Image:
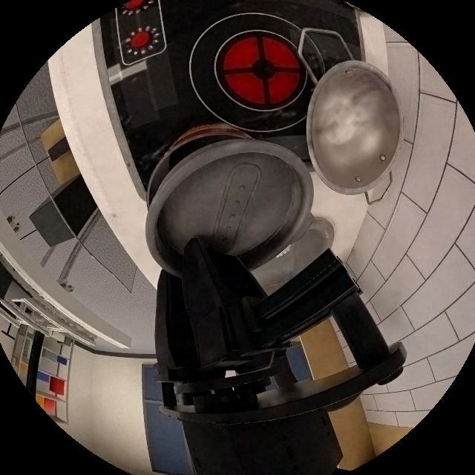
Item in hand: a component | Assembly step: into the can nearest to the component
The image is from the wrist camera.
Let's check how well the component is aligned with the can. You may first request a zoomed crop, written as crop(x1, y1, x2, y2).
crop(90, 20, 380, 310)
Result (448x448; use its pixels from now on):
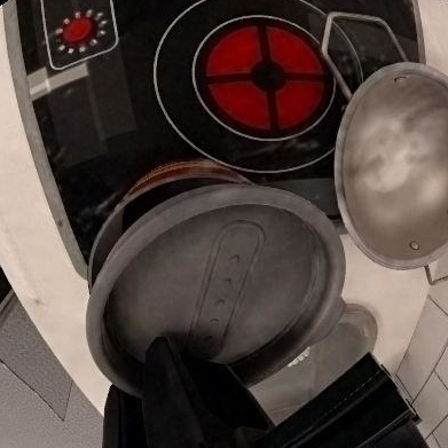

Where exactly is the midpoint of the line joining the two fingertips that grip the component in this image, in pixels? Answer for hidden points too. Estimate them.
(165, 372)

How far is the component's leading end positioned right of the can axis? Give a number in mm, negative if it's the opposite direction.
4.0

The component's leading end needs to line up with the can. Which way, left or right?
left

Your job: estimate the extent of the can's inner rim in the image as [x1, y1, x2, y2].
[91, 177, 304, 362]

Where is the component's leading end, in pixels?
(217, 299)

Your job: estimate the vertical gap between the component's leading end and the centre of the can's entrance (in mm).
8.9

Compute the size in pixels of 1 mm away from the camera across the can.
2.9

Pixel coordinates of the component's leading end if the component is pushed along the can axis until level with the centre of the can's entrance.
(213, 282)

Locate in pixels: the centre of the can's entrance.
(200, 287)

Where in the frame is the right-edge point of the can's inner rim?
(304, 268)

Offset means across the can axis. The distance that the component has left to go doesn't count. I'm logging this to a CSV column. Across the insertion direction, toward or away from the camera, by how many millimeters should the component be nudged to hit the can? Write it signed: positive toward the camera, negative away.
-0.8

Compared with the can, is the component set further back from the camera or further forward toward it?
Further forward

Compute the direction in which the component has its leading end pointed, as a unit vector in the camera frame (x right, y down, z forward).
[-0.36, -0.70, 0.61]

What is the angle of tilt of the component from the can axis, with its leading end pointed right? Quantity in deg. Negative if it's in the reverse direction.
-10

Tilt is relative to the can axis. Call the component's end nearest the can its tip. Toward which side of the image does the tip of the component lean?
Left

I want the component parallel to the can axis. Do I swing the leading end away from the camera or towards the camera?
away

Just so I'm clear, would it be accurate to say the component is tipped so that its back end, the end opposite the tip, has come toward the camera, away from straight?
No
